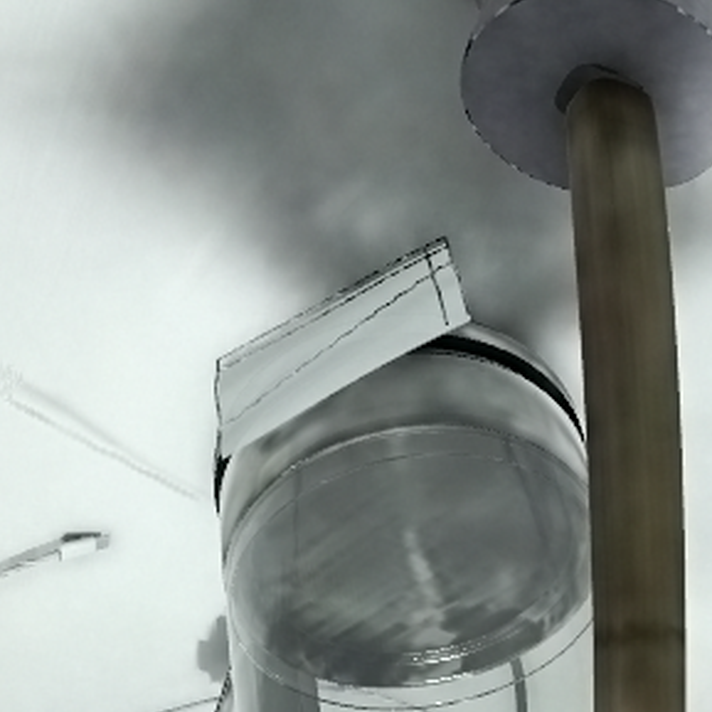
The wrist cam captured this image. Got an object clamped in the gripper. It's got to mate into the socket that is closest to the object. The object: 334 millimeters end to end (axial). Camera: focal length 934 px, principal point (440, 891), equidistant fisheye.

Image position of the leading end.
(609, 99)

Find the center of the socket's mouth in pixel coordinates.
(600, 98)

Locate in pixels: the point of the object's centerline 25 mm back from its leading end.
(615, 168)

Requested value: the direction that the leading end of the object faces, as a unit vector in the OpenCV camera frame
[0.03, -1.00, -0.02]

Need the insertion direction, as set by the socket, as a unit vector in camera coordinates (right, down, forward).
[0.17, -0.98, 0.12]

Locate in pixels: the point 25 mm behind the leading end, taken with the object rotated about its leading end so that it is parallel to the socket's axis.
(601, 155)

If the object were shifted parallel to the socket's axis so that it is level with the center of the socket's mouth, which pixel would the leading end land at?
(610, 92)

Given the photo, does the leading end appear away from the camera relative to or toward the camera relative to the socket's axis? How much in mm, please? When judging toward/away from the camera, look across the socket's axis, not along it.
2 mm toward

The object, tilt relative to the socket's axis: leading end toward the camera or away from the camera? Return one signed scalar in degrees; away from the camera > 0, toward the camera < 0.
-8

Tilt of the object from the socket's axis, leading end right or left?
Left
